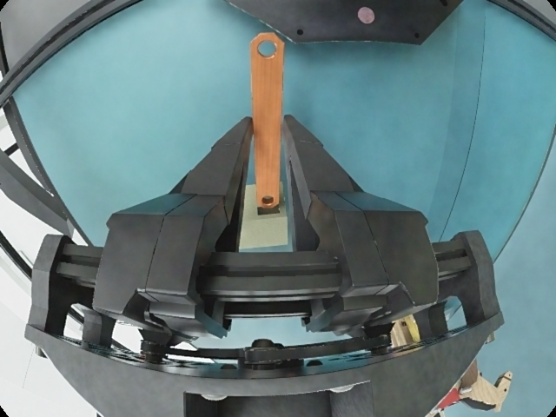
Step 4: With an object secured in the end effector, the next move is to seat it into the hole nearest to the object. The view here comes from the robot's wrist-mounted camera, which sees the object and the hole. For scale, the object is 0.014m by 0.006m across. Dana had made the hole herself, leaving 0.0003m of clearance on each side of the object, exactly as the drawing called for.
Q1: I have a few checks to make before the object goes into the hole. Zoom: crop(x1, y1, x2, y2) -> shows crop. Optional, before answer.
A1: crop(200, 130, 310, 240)
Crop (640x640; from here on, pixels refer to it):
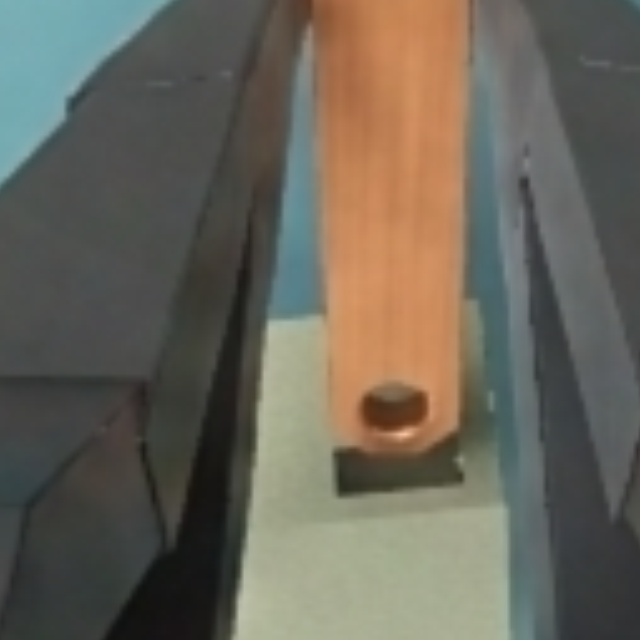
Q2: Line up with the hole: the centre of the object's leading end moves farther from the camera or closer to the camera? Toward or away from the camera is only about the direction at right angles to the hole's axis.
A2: closer
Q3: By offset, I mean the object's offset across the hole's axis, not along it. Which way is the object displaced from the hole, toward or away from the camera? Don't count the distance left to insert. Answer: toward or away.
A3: away
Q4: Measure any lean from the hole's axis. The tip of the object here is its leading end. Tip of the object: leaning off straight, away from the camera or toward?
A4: Toward
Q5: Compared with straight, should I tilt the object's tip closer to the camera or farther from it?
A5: Farther from the camera.
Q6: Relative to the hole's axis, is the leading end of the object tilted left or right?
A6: left
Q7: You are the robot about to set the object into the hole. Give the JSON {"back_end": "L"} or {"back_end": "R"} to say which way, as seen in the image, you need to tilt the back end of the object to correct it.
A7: {"back_end": "L"}
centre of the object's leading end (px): (394, 435)
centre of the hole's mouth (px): (397, 466)
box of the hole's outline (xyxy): [332, 436, 464, 498]
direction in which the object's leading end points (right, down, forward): [-0.02, 0.67, 0.74]
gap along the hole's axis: 2 mm
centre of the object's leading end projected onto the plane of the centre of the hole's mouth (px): (396, 447)
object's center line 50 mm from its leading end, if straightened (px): (347, 104)
